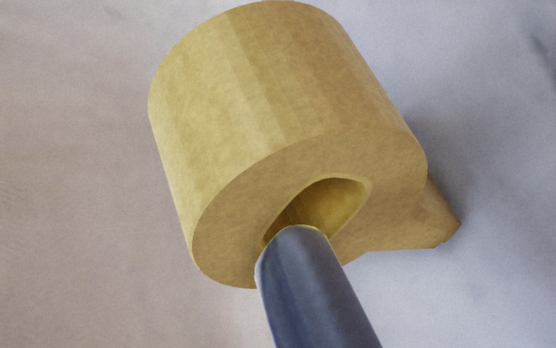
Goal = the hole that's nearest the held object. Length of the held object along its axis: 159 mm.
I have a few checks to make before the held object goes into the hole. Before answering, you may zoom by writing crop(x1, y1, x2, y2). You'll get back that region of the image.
crop(90, 58, 380, 348)
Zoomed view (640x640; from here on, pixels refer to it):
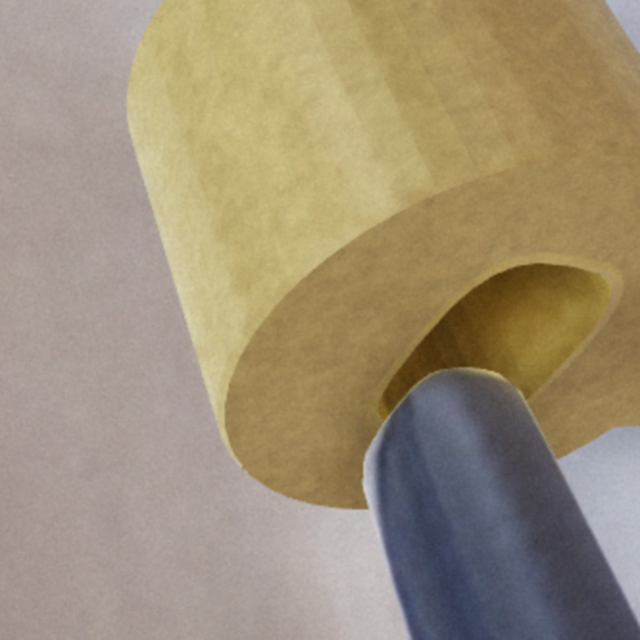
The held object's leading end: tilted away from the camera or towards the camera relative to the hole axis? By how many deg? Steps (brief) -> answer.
Leading end at (425, 402)
10 mm back along its center line: (477, 530)
If it were straight, that would be at (480, 533)
The difference has a component of 4.3 px towards the camera
At about 6.99 px/mm, that's 4.3 / 6.99 = 0.6 mm
Its tail end leans asin(0.6 / 10) = 3° that way, so its leading end points away from the camera
Answer: Away, 3°
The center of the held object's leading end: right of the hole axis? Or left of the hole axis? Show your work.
Leading end at (425, 402), hole at (493, 354)
Gap along the axis ≈ 1.5 mm
Pushed straight in, it lands at (418, 385)
Its miss has a component of 81.3 px left
Scale that way ≈ 15.11 px/mm
Offset = 81.3 / 15.11 = 5.4 mm
Answer: Left
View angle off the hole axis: 59°
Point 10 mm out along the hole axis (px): (552, 480)
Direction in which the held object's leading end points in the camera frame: [-0.31, -0.71, 0.64]
